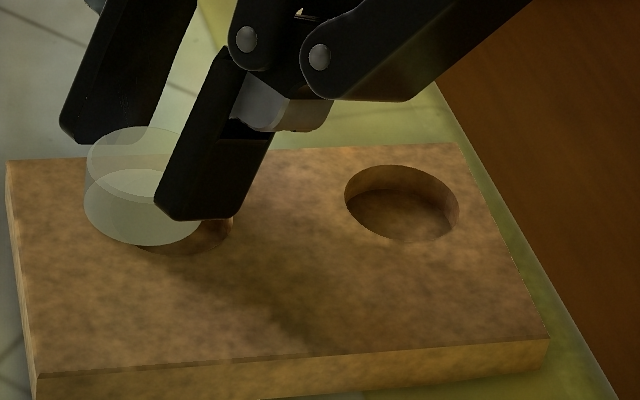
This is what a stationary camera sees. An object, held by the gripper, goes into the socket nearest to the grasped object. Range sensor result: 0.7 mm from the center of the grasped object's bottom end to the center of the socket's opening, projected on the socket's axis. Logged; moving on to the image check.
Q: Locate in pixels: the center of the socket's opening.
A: [172, 214]
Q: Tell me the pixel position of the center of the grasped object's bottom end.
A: [144, 206]
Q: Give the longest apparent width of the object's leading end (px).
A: 120
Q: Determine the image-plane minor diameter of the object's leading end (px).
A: 76
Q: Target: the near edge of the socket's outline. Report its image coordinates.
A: [168, 255]
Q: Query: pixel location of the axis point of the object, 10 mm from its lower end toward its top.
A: [147, 171]
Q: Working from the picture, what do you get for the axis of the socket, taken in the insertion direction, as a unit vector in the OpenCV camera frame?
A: [-0.15, 0.75, 0.64]
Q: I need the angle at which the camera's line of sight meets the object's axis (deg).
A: 50
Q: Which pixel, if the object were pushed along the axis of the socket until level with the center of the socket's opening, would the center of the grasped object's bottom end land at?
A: [143, 208]
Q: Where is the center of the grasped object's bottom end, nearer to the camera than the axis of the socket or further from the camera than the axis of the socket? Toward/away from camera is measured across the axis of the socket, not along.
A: further
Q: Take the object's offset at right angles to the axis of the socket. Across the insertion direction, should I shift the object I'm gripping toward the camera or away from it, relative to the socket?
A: I should shift it toward the camera.
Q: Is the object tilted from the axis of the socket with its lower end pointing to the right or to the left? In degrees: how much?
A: 0°
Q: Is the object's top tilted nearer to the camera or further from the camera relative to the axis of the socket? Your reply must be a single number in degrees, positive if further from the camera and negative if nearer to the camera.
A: 1
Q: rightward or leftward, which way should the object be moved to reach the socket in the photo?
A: rightward
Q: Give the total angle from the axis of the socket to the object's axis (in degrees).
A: 1
